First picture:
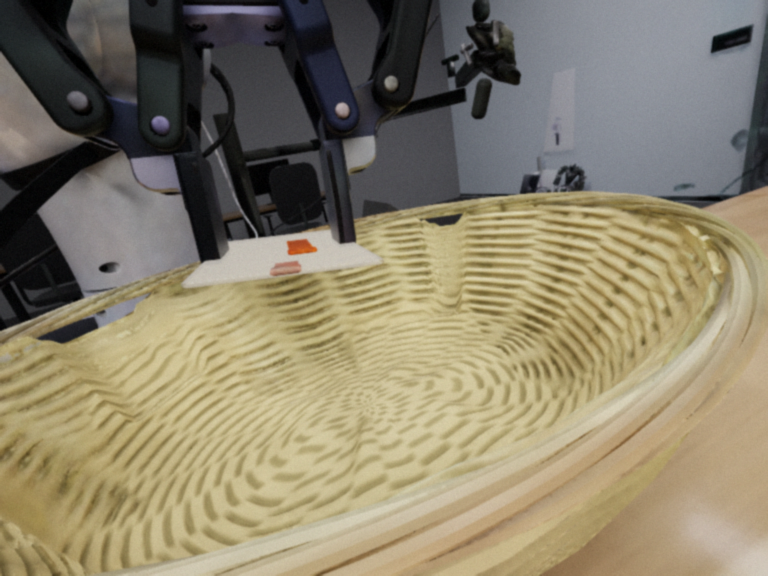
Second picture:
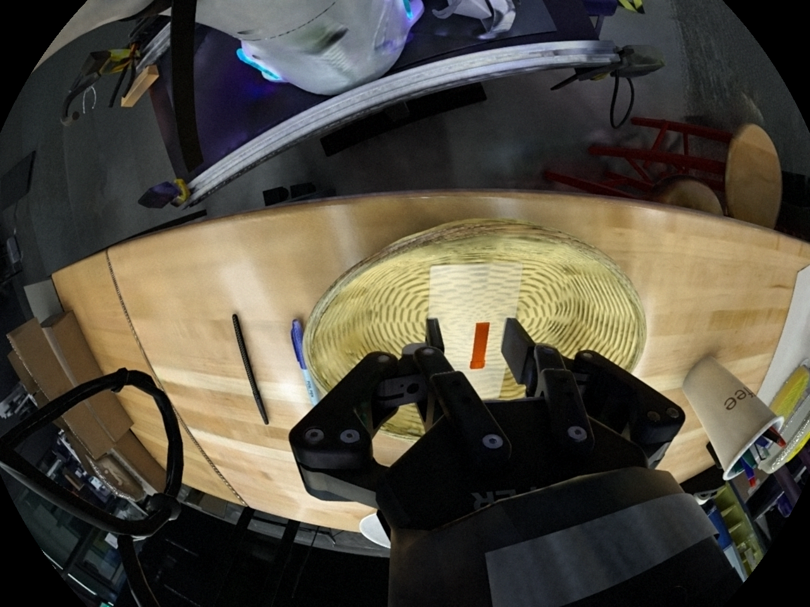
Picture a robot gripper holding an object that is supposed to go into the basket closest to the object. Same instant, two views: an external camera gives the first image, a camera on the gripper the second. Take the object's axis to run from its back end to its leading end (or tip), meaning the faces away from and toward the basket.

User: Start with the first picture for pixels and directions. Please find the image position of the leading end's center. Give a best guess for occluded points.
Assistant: (283, 251)

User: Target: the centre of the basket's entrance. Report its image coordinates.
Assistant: (337, 275)

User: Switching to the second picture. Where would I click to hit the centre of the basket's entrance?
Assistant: (486, 367)

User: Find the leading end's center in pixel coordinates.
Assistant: (470, 338)

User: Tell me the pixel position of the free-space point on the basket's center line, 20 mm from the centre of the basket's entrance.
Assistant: (490, 388)

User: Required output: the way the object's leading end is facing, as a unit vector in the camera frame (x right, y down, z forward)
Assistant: [-0.02, -0.40, 0.92]

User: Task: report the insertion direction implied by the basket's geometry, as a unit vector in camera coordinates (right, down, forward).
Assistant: [0.10, -0.44, 0.89]

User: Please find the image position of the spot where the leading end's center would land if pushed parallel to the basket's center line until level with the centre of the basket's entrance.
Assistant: (469, 332)

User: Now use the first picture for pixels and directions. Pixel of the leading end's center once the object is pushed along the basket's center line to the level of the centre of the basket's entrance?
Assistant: (288, 268)

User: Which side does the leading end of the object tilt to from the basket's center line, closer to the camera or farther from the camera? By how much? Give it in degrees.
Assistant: closer, 3.1°

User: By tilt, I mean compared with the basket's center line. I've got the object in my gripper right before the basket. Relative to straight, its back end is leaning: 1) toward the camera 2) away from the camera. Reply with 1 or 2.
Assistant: 2

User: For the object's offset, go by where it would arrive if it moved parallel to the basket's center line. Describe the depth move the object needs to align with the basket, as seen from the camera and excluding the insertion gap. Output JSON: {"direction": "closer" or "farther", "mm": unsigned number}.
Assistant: {"direction": "closer", "mm": 24.4}

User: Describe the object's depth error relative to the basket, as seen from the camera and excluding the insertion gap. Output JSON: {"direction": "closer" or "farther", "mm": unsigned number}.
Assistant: {"direction": "farther", "mm": 24.4}

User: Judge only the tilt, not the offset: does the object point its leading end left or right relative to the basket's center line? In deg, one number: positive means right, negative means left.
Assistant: -7.2

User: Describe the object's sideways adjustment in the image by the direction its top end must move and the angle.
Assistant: Left, 7.2°

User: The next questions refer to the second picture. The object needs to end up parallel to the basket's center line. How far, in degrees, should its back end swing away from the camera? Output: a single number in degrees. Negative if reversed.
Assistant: 0.7
